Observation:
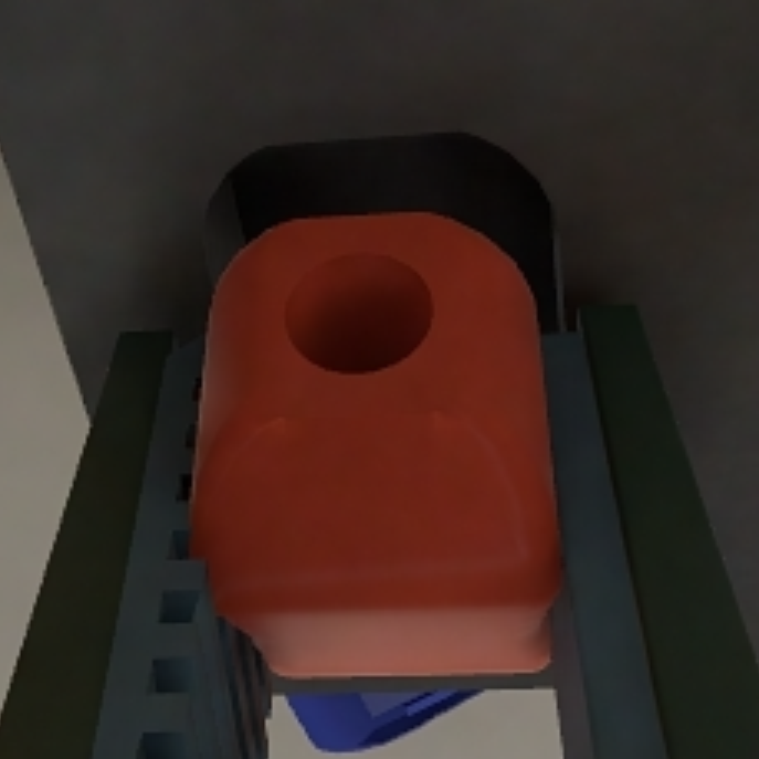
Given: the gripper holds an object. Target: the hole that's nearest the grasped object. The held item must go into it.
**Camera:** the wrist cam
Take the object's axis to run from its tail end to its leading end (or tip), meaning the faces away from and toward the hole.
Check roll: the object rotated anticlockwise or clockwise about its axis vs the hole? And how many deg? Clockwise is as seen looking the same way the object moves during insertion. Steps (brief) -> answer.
Across its leading end, its midline runs from (237, 401) to (538, 388)
Matched to the hole, that would run from (238, 403) to (538, 386)
So it's rolled about 1° clockwise
=> clockwise, 1°
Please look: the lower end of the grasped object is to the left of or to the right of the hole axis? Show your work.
Leading end at (386, 395), hole at (396, 357)
Gap along the axis ≈ 2.8 mm
Pushed straight in, it lands at (386, 362)
Its miss has a component of 9.9 px to the left
Scale that way ≈ 15.32 px/mm
Offset = 9.9 / 15.32 = 0.6 mm
=> left
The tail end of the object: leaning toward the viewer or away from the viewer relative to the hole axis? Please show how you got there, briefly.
If it were straight, the object would be seen about 49° from end-on
It's seen about 55° from end-on
Its tail end leans 55 - 49 = 6° away from the viewer, so its leading end points toward the viewer
=> away
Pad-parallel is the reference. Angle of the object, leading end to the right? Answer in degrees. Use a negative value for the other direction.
1
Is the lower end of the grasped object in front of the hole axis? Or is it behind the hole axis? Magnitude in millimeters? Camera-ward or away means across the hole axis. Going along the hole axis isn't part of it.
behind, 0.5 mm
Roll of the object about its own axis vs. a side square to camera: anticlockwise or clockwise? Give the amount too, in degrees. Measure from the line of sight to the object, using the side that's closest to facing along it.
anticlockwise, 5°
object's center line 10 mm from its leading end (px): (387, 538)
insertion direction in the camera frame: [0.06, -0.56, 0.83]
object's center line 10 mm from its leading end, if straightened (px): (384, 528)
